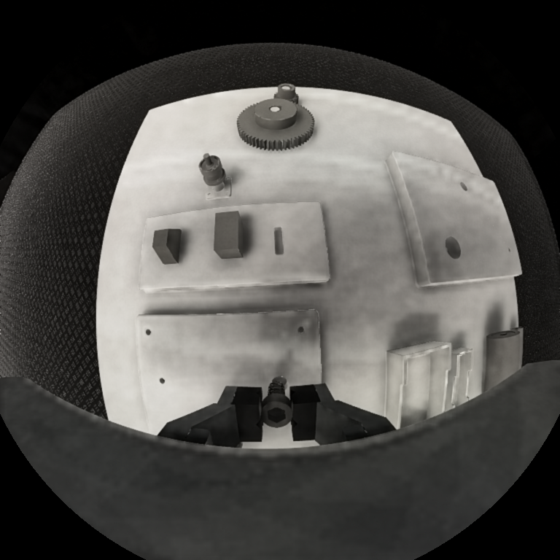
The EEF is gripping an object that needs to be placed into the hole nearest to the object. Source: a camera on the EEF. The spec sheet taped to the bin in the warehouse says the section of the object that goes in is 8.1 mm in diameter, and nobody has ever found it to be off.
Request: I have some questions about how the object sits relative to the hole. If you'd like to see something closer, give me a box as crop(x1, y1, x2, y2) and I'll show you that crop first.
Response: crop(220, 340, 320, 440)
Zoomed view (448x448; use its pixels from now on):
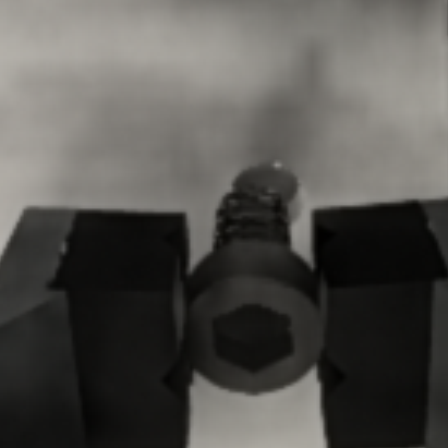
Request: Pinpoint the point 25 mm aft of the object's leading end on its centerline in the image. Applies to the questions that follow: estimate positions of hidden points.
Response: x=252, y=320
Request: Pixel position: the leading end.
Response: x=252, y=215
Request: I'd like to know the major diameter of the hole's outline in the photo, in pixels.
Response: 74 px
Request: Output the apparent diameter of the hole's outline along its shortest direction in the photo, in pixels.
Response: 68 px
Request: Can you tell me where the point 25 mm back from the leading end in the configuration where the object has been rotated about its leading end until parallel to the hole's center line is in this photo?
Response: x=250, y=300
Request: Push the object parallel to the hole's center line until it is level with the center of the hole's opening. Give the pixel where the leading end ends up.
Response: x=252, y=198
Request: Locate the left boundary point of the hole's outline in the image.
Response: x=228, y=199
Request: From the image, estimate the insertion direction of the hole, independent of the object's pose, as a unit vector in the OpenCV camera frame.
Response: [-0.01, 0.18, 0.98]
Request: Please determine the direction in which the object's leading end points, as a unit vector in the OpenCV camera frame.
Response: [-0.02, 0.10, 1.00]
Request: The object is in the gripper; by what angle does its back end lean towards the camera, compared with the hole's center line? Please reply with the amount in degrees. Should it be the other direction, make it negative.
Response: -5
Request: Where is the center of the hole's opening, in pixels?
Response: x=266, y=199
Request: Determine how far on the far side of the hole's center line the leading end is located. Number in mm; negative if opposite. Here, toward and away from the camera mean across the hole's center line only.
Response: -0.1
